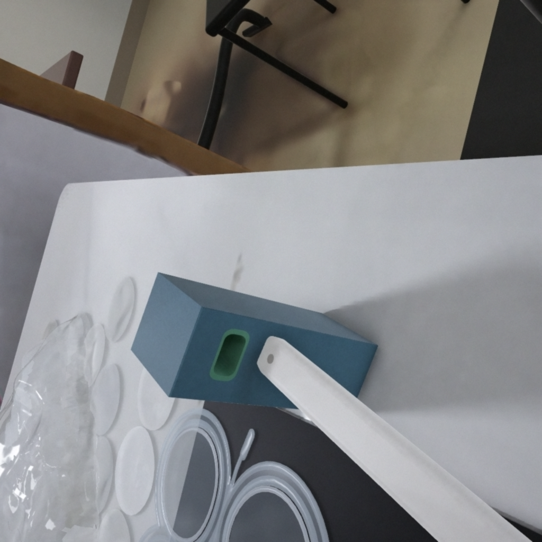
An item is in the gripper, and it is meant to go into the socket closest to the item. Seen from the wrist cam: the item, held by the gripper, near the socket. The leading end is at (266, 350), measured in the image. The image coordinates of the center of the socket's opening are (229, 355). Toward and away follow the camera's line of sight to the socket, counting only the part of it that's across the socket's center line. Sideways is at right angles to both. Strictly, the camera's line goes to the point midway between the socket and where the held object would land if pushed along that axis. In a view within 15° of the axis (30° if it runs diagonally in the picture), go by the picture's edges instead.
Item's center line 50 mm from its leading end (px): (370, 441)
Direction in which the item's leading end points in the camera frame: [-0.50, -0.31, 0.81]
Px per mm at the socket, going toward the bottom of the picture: 3.2

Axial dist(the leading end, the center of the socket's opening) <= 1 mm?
No
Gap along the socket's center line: 9.1 mm
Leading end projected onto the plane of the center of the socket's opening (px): (251, 339)

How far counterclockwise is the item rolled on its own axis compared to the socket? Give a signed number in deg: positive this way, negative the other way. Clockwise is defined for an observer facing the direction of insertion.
-2

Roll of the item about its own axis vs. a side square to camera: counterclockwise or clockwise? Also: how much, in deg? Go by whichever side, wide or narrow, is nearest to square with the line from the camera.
Counterclockwise, 22°

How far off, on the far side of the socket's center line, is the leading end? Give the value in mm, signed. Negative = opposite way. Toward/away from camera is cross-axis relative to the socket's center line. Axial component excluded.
2.9

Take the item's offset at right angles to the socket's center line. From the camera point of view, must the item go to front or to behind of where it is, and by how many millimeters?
To front, 2.9 mm

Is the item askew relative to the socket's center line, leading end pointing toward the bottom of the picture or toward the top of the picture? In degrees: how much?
Up, 2°

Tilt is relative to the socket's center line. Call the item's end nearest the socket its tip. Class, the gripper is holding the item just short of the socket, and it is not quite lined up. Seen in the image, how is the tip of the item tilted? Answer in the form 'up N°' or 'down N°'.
up 2°
